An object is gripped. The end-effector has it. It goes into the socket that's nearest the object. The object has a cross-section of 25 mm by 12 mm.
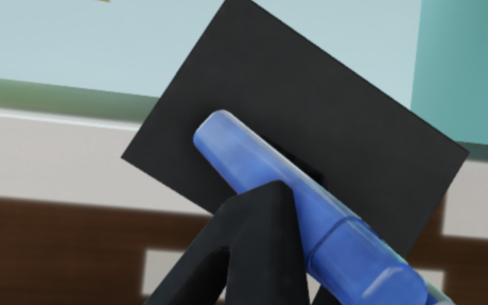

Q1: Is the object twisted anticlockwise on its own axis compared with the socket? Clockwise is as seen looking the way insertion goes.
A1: No
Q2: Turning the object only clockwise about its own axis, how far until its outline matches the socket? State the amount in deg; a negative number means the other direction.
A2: -9
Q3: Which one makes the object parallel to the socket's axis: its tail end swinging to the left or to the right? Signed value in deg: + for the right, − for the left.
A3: -14
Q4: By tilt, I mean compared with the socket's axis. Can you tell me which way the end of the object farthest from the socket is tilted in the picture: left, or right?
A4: Right
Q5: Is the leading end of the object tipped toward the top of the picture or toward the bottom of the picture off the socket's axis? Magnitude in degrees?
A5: Up, 17°
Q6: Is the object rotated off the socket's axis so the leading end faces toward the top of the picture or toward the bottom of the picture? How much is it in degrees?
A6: Up, 17°
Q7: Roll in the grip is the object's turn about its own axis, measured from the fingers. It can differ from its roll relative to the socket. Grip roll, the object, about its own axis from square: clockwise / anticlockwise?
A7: Clockwise
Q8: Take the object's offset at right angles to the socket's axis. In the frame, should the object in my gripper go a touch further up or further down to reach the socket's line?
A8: down
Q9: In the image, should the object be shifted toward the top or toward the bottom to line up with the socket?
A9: Toward the bottom
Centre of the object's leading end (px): [237, 152]
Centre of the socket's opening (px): [278, 177]
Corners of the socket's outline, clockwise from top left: [250, 126], [334, 181], [305, 227], [220, 173]
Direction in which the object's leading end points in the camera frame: [-0.41, -0.31, 0.86]
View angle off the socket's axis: 10°
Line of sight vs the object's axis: 26°
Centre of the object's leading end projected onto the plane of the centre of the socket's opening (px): [233, 151]
